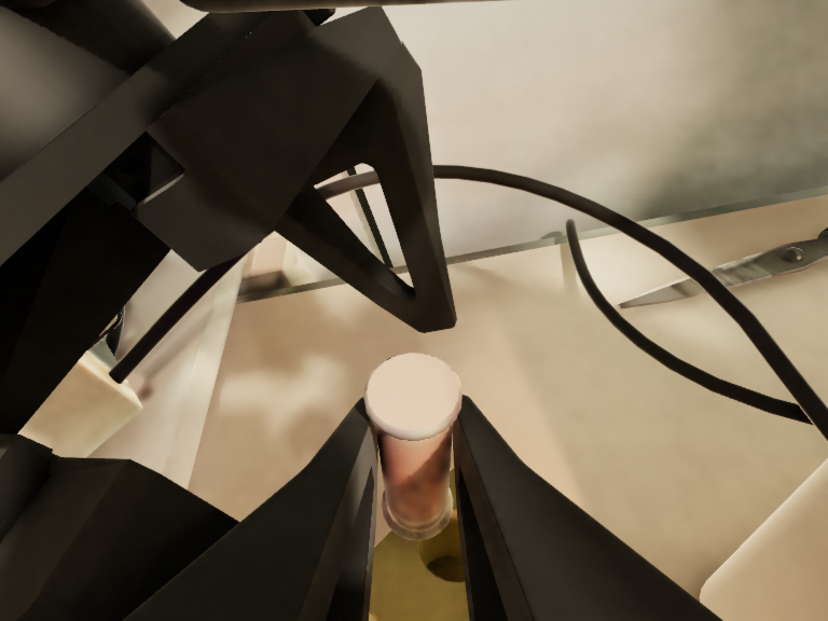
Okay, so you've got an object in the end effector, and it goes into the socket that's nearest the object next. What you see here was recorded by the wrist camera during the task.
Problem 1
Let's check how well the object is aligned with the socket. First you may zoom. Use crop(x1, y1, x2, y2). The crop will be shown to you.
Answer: crop(260, 251, 630, 621)
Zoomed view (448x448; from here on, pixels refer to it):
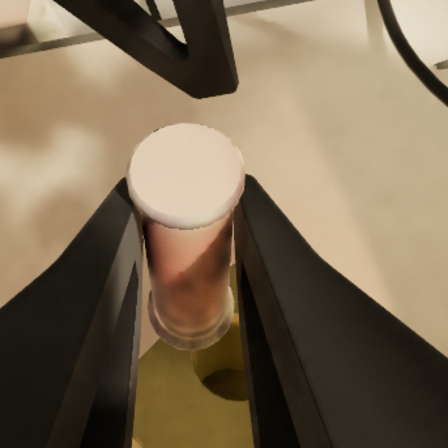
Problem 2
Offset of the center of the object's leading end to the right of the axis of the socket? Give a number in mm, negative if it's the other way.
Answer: -10.4
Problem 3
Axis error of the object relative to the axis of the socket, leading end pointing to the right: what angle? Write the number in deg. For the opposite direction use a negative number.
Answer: 0
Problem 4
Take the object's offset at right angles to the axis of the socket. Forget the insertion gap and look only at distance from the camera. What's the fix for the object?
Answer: Move it toward the camera.
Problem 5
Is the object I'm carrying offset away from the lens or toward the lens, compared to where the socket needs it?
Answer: It's offset away from the lens.
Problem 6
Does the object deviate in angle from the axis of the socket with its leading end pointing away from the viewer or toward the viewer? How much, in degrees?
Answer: 9° away
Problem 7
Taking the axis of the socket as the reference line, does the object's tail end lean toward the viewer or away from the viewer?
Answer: toward
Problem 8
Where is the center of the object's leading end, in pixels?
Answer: x=191, y=307
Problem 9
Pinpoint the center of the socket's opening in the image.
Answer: x=236, y=354
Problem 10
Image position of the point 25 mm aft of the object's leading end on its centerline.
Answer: x=188, y=252
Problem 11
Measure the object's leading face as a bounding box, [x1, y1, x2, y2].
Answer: [148, 267, 233, 351]
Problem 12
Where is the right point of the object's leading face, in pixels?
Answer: x=234, y=310
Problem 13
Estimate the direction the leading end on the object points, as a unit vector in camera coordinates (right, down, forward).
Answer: [0.02, 0.67, 0.74]
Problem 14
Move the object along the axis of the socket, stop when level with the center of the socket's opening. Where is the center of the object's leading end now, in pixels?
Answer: x=191, y=345
